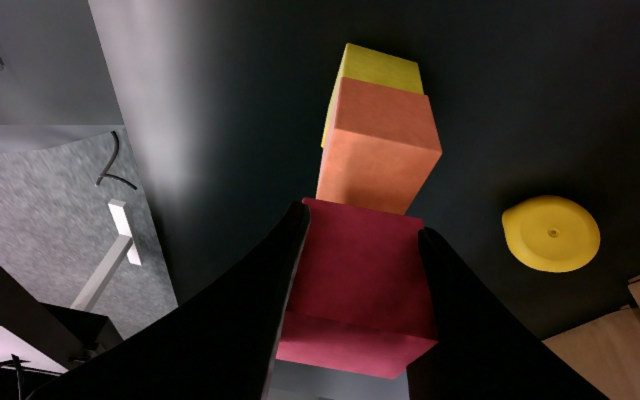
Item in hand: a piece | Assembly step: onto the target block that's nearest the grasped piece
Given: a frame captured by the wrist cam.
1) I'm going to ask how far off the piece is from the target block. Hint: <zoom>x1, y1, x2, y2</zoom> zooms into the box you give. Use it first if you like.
<zoom>220, 80, 540, 400</zoom>
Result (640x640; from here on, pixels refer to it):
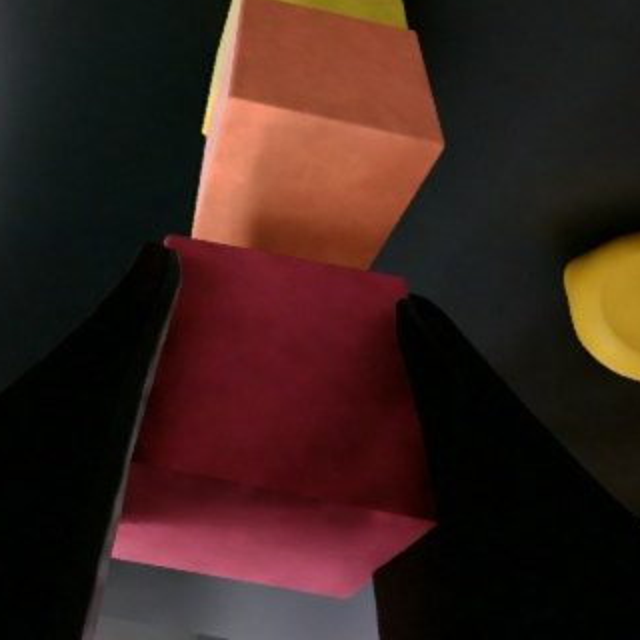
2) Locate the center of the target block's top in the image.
(304, 201)
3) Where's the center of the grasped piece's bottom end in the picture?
(264, 321)
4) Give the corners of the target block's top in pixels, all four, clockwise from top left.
(227, 95), (449, 144), (363, 283), (188, 246)
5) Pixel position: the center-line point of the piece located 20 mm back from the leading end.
(256, 433)
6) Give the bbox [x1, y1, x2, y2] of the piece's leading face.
[150, 230, 409, 392]
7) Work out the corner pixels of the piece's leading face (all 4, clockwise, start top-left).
(166, 230), (409, 275), (340, 392), (150, 357)
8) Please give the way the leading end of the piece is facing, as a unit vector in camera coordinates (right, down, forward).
[0.13, -0.71, 0.69]
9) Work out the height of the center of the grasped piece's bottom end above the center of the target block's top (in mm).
18
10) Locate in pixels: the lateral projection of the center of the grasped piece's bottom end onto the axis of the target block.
(304, 283)
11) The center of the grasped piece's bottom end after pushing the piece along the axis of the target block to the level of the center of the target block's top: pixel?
(268, 242)
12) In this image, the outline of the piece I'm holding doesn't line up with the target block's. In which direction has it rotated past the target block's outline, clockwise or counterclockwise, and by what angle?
Counterclockwise, 3°.
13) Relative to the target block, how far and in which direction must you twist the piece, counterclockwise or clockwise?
Twist it 3° clockwise.
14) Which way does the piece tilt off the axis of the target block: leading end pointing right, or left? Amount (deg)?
1° right
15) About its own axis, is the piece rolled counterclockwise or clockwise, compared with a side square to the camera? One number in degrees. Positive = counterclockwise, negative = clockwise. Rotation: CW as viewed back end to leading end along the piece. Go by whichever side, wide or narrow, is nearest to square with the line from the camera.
-9
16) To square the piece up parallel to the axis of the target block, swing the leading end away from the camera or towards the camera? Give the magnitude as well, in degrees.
1° towards
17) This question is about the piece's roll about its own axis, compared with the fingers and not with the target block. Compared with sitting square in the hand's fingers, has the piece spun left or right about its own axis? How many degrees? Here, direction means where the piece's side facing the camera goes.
2° left
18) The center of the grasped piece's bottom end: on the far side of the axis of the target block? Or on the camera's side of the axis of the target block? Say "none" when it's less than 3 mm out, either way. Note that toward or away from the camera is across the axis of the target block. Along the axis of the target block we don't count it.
far side
